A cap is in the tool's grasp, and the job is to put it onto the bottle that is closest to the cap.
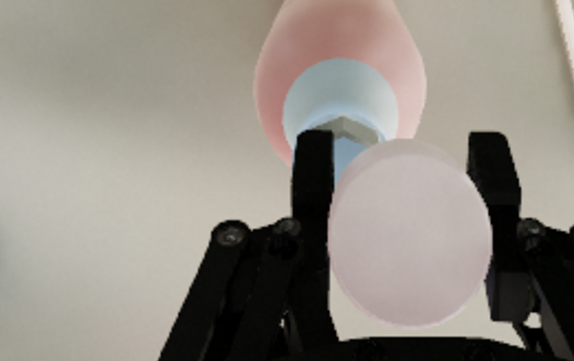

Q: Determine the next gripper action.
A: Swing the cap's back end 9 deg away from the camera, pivoting on its leading end. Shift the cap 12.6 mm left and 3.4 mm away from the camera. Then guide it straight on.
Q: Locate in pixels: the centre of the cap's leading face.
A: [404, 217]
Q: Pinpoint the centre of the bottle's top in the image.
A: [342, 183]
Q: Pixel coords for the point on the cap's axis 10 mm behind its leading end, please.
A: [407, 230]
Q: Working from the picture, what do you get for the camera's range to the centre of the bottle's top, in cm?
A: 20.7 cm
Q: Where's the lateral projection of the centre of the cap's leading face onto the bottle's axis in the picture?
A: [343, 243]
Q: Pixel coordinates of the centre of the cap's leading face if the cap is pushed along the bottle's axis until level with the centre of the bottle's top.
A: [392, 162]
